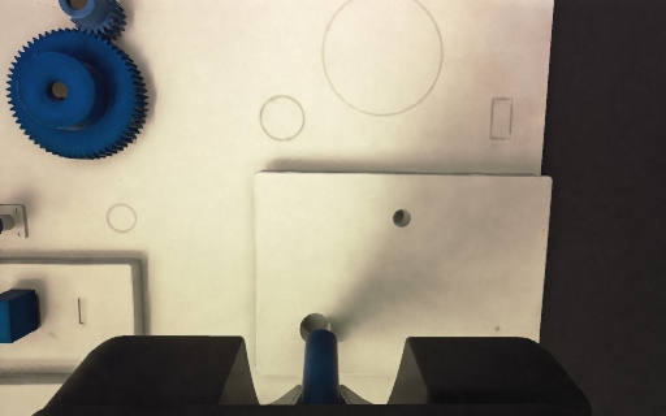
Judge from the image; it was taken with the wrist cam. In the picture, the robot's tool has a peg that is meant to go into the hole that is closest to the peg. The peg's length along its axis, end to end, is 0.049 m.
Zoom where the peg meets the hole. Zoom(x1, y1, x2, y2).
zoom(250, 276, 390, 416)
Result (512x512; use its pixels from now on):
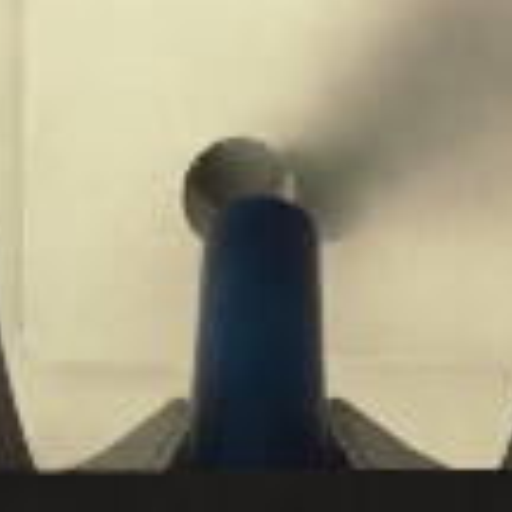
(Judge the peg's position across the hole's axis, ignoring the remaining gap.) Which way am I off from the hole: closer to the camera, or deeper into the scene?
Deeper into the scene.
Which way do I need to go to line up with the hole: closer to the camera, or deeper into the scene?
Closer to the camera.
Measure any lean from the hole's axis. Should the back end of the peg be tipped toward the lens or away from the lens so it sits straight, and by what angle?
Toward the lens, 14°
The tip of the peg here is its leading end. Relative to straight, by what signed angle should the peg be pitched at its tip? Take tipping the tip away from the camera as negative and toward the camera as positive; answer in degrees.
-14°
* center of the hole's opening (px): (236, 195)
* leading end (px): (261, 239)
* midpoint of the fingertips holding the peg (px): (251, 430)
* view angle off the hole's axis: 25°
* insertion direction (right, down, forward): [-0.04, -0.10, 0.99]
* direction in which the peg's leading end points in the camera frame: [-0.02, -0.33, 0.94]
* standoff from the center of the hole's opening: 5.3 mm
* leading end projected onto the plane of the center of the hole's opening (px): (261, 221)
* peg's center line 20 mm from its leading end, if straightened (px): (261, 319)
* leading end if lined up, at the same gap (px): (236, 213)
